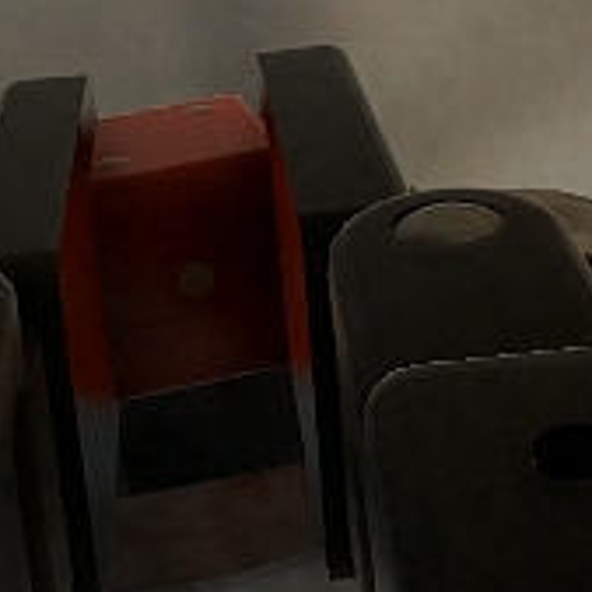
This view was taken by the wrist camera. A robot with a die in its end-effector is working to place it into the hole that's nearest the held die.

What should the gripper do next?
Tilt the die's rear end 6° left, pivoting on its leading end. Turn it 15° clockwise, as seen from its rear end. Then guide it straight in.

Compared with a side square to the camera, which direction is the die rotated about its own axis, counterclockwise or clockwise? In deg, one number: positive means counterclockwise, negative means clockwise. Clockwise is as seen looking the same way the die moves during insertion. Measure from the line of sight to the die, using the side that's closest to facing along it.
9

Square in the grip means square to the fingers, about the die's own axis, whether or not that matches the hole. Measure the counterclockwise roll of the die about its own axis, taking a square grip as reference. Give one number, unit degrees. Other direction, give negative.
12

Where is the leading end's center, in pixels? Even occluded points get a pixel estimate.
(186, 343)

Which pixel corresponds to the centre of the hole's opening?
(209, 420)

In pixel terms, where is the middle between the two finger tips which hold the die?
(187, 191)

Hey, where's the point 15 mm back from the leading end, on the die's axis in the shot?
(160, 150)

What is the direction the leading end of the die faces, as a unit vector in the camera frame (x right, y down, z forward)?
[0.12, 0.97, 0.19]

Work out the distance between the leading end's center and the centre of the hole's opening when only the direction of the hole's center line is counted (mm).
6 mm

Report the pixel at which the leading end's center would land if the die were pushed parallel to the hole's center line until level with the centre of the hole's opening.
(206, 421)
